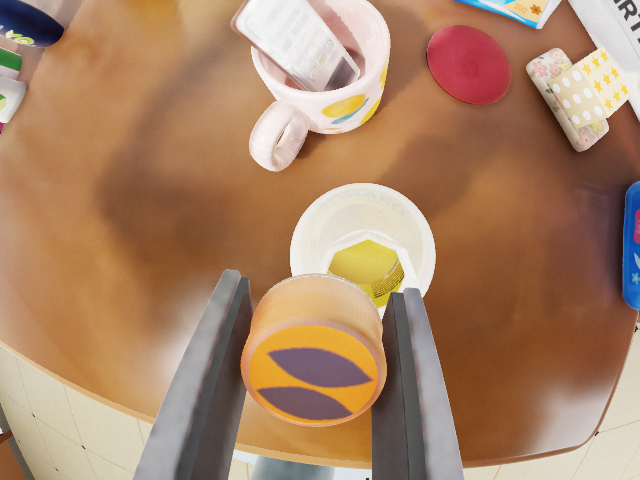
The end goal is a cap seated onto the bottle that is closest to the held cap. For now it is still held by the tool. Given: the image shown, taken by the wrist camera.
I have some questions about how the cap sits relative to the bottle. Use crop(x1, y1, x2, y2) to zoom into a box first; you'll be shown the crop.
crop(160, 130, 480, 450)
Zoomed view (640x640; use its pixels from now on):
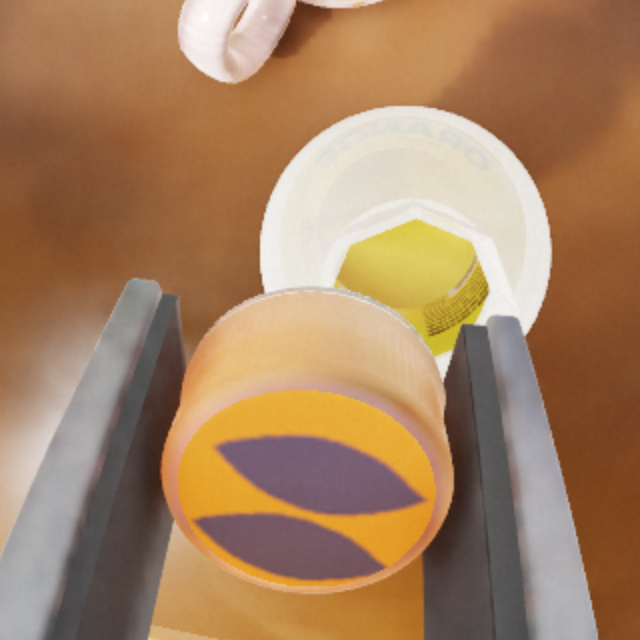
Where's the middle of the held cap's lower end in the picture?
[313, 405]
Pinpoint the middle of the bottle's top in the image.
[415, 314]
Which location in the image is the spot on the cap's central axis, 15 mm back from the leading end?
[307, 473]
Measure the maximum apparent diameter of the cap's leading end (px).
257 px
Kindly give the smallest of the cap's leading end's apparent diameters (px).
218 px
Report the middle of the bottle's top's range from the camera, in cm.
8.6 cm
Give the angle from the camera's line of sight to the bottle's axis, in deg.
14°
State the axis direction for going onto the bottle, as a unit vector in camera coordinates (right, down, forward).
[0.11, -0.09, 0.99]
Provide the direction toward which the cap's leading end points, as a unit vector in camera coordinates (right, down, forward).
[0.04, -0.24, 0.97]
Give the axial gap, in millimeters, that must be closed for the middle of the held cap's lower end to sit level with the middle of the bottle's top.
Unclear from nearly end-on: about 0 to 7 mm. A look from the side would settle it.
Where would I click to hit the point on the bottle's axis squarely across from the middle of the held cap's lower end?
[416, 324]
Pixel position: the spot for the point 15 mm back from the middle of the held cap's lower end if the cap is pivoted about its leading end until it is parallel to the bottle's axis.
[297, 455]
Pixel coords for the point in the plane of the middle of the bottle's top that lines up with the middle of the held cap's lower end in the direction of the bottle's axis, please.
[318, 390]
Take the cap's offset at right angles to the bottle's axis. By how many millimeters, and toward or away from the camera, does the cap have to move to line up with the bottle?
13 mm toward the camera.
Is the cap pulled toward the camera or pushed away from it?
pushed
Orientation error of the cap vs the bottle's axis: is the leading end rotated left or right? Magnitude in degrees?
Left, 5°
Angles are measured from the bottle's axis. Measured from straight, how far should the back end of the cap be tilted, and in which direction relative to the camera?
8°, toward the camera
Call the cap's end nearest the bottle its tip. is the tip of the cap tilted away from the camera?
no
